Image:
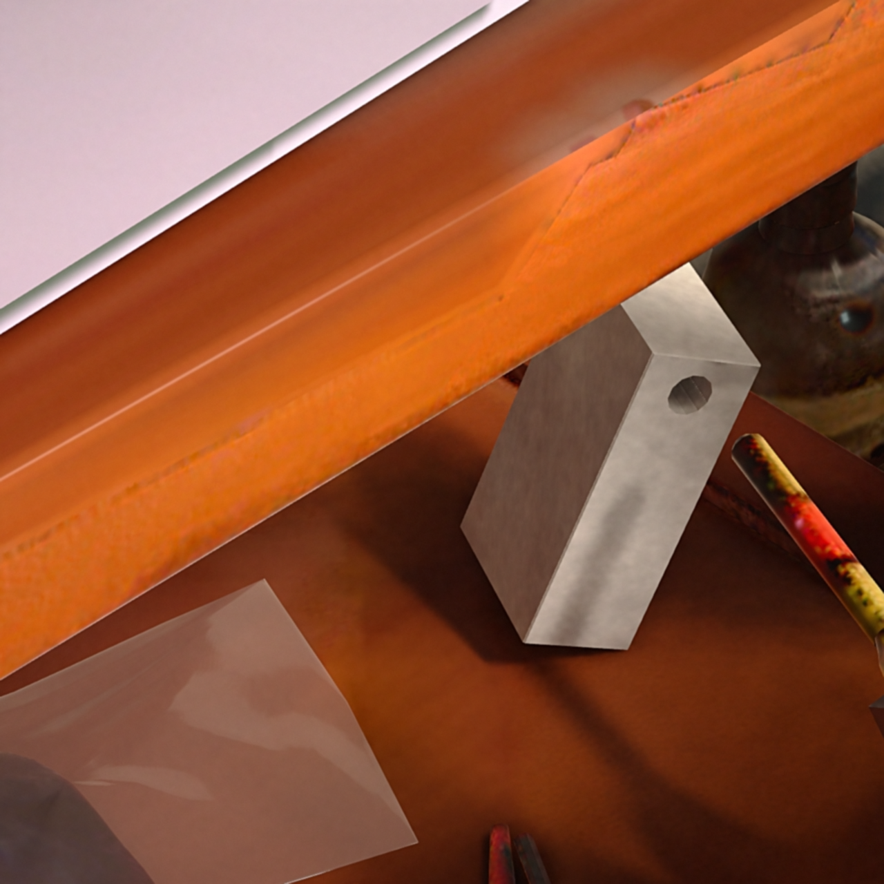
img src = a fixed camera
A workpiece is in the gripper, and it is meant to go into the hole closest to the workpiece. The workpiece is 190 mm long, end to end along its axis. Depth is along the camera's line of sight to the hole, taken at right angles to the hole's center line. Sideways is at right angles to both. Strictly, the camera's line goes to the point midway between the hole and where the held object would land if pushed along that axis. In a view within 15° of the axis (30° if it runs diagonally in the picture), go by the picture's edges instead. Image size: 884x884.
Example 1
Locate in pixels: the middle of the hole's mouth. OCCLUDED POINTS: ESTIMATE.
[690, 395]

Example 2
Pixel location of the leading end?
[743, 443]

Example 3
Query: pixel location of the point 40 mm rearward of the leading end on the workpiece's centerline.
[849, 580]

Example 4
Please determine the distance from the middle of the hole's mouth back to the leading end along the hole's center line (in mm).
20.3 mm

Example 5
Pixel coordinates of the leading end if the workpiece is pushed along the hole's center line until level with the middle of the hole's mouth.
[703, 382]

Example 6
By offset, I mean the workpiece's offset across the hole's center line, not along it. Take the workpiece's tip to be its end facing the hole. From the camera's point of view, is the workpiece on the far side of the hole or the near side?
The near side

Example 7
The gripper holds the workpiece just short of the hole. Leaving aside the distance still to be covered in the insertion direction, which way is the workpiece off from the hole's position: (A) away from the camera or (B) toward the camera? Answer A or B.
B

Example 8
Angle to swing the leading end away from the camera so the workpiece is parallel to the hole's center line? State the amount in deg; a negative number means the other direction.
8

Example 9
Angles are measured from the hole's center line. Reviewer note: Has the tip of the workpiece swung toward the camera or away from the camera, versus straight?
The tip has swung 8° toward the camera.
